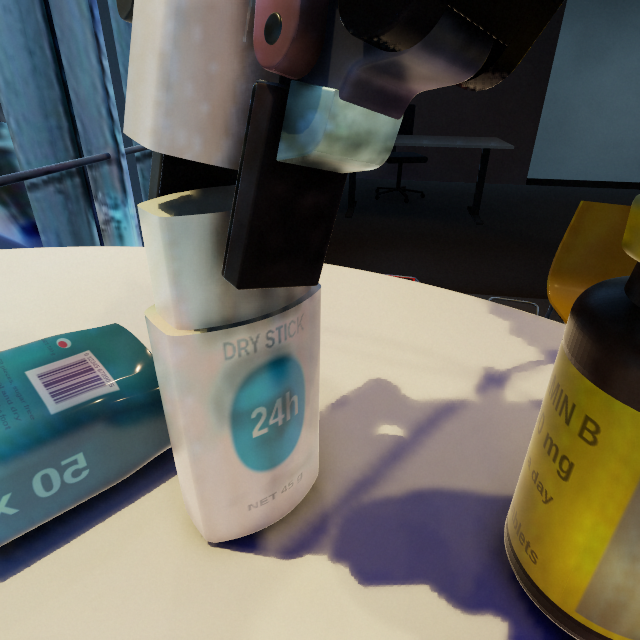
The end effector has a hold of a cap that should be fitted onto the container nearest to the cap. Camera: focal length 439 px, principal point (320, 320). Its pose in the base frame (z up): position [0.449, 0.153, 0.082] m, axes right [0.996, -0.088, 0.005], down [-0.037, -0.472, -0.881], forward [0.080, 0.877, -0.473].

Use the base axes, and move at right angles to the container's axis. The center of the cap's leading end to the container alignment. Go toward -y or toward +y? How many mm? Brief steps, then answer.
Move to the right ≈ -2.0 mm, along [0.99, 0.10, 0.00]
Move away from the viewer ≈ -0.5 mm, along [-0.10, 0.99, 0.00]
y: -2.0 × 0.1 + -0.5 × 0.99 = -0.7 mm
So: -y, 0.7 mm

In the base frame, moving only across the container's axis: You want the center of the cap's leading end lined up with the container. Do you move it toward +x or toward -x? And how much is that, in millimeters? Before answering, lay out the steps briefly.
Move to the right ≈ -2.0 mm, along [0.99, 0.10, 0.00]
Move away from the viewer ≈ -0.5 mm, along [-0.10, 0.99, 0.00]
x: -2.0 × 0.99 + -0.5 × -0.1 = -1.9 mm
So: -x, 1.9 mm

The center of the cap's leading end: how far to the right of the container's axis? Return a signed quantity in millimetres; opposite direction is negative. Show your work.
Bottom at (235, 158), container at (230, 196)
Gap along the axis ≈ 8.4 mm
Pushed straight on, it lands at (238, 195)
Its miss has a component of 8.8 px to the right
Scale that way ≈ 4.33 px/mm
Offset = 8.8 / 4.33 = 2.0 mm
So: 2.0

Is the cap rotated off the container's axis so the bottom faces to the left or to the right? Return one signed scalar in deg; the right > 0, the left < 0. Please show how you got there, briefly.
Bottom at (235, 158)
10 mm back along its center line: (244, 111)
If it were straight, that would be at (231, 109)
The difference has a component of 12.6 px to the right
At about 4.68 px/mm, that's 12.6 / 4.68 = 2.7 mm
Its rear end leans asin(2.7 / 10) = 16° that way, so its bottom points to the left
So: -16

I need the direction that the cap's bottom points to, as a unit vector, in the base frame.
[-0.27, -0.01, -0.96]

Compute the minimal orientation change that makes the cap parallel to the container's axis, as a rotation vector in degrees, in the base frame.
[1, -16, 0]
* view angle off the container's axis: 78 degrees
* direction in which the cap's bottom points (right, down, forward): [-0.27, 0.86, 0.42]
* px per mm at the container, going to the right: 4.3
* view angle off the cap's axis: 82 degrees
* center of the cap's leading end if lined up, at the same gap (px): (226, 158)
